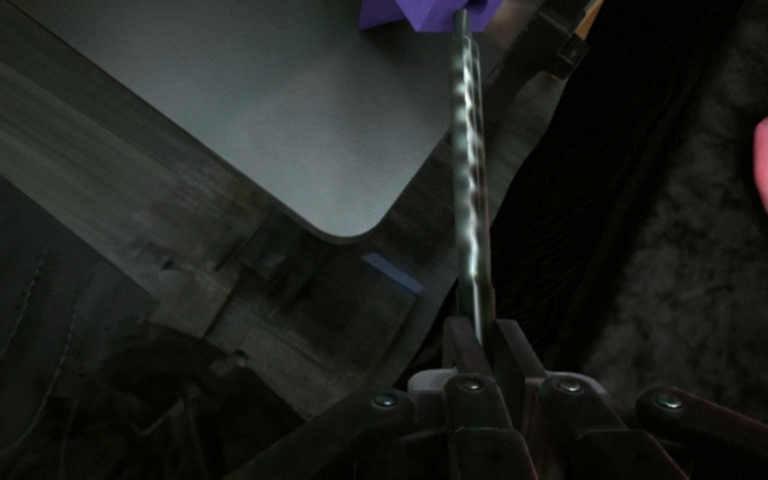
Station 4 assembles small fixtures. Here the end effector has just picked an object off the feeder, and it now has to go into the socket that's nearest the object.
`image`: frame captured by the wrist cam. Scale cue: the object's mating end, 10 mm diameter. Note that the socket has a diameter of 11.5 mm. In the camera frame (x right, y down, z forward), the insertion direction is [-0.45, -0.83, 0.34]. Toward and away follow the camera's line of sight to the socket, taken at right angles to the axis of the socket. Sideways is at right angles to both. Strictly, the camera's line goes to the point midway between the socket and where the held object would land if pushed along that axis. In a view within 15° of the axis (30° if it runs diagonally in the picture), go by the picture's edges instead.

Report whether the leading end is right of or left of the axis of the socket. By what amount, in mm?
left, 4.2 mm
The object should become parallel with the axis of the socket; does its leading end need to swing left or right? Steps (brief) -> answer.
Leading end at (461, 14)
50 mm back along its center line: (467, 149)
If it were straight, that would be at (540, 127)
The difference has a component of 71.1 px left
At about 3.29 px/mm, that's 71.1 / 3.29 = 21.6 mm
Its back end leans asin(21.6 / 50) = 26° that way, so its leading end points right
Answer: left
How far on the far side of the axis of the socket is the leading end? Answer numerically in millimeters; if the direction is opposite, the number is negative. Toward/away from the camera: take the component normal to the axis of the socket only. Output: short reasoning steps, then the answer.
Leading end at (461, 14), socket at (473, 9)
Gap along the axis ≈ 3.0 mm
Pushed straight in, it lands at (456, 8)
Its miss has a component of 10.7 px closer to the camera
Scale that way ≈ 1.65 px/mm
Offset = 10.7 / 1.65 = 6.5 mm
Answer: -6.5
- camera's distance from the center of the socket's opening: 22.5 cm
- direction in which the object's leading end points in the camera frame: [0.00, -0.96, 0.29]
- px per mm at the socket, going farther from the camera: 1.6
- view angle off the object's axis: 53°
